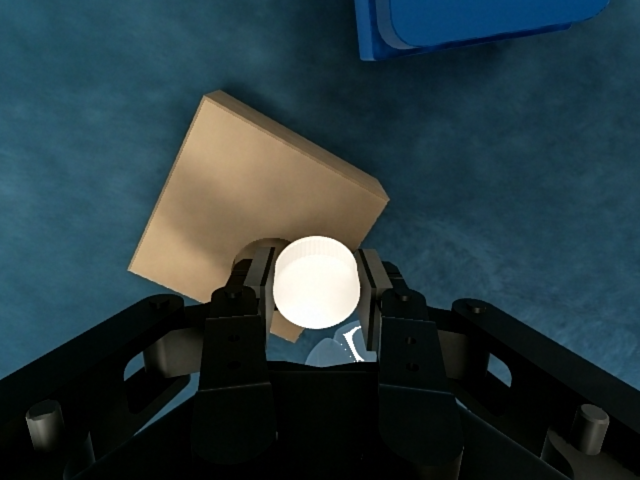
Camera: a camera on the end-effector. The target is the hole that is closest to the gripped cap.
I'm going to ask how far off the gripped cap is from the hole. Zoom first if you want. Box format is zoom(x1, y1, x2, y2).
zoom(220, 90, 510, 380)
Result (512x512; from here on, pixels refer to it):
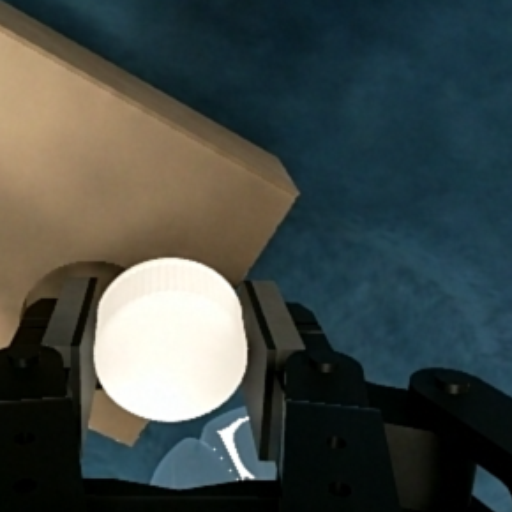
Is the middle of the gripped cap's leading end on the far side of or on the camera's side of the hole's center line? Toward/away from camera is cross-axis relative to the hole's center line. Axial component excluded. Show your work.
Leading end at (169, 323), hole at (93, 327)
Gap along the axis ≈ 6.3 mm
Pushed straight in, it lands at (168, 310)
Its miss has a component of 20.6 px towards the camera
Scale that way ≈ 3.9 px/mm
Offset = 20.6 / 3.9 = 5.3 mm
So: camera's side
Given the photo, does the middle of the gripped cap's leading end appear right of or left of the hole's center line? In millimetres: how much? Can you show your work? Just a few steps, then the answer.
Leading end at (169, 323), hole at (93, 327)
Gap along the axis ≈ 6.3 mm
Pushed straight in, it lands at (168, 310)
Its miss has a component of 74.4 px right
Scale that way ≈ 4.41 px/mm
Offset = 74.4 / 4.41 = 16.9 mm
So: right, 16.9 mm
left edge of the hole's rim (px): (19, 324)
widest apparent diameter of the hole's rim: 147 px
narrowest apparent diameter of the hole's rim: 128 px
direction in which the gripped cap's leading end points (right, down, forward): [-0.03, -0.44, 0.90]
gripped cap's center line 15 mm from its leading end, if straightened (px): (171, 359)
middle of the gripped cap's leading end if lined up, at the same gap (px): (91, 341)
